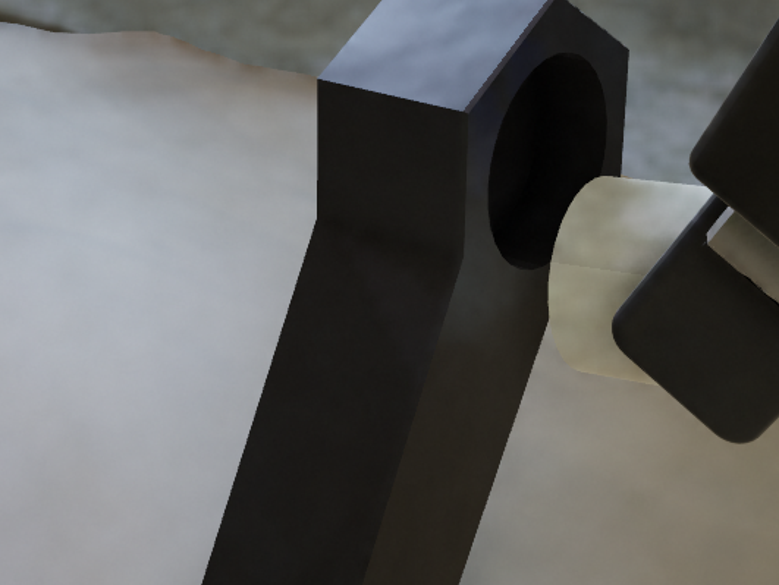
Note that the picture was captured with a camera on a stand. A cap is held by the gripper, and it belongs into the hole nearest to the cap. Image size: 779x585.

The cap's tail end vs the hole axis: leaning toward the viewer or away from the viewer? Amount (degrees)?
0°

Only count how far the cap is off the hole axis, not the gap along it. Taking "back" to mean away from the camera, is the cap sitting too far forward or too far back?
too far back

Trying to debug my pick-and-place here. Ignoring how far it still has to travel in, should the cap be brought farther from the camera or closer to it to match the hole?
Closer

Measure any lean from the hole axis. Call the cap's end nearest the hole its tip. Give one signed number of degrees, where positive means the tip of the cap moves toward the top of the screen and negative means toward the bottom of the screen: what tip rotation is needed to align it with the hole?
7

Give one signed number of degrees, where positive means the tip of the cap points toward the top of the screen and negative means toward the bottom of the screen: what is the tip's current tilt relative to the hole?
-7
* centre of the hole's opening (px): (550, 162)
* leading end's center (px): (596, 273)
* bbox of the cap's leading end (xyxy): [548, 176, 641, 371]
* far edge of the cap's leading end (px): (639, 282)
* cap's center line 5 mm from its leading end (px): (631, 278)
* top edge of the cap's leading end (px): (611, 176)
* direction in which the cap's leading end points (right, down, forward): [-0.82, -0.10, 0.57]
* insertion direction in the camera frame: [-0.79, -0.22, 0.57]
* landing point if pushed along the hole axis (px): (533, 256)
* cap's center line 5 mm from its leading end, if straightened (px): (630, 283)
